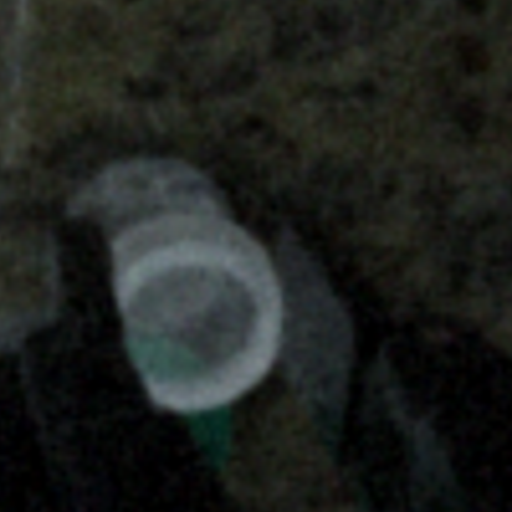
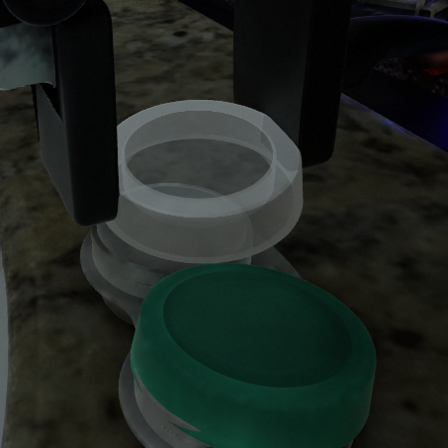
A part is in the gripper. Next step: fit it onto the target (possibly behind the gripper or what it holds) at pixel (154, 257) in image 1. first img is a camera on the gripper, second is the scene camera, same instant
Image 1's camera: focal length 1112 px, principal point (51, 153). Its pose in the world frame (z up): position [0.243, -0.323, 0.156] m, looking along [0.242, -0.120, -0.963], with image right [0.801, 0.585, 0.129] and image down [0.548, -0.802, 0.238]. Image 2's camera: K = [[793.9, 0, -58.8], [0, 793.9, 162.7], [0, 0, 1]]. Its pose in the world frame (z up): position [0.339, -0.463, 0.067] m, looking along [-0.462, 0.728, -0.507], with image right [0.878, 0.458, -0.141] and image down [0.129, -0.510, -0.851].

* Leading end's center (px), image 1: (180, 303)
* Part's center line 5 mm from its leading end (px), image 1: (185, 318)
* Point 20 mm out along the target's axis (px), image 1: (183, 301)
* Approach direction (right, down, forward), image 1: [-0.13, -0.24, 0.96]
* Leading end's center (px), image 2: (196, 194)
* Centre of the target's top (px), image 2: (169, 224)
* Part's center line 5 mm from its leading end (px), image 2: (196, 170)
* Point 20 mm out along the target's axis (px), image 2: (170, 123)
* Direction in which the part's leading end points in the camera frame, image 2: [0.19, 0.78, 0.60]
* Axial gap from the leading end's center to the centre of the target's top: 9 mm
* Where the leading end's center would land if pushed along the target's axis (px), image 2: (195, 237)
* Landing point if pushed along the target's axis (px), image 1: (167, 284)
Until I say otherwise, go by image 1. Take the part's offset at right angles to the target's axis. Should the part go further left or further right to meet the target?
left
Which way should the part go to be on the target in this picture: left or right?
left
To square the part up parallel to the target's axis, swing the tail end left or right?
Right
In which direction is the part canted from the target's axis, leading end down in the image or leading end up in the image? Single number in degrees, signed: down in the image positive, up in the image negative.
-6
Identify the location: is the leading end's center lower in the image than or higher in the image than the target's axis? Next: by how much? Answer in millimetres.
Lower, 5 mm
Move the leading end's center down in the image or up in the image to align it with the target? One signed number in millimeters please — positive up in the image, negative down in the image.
5
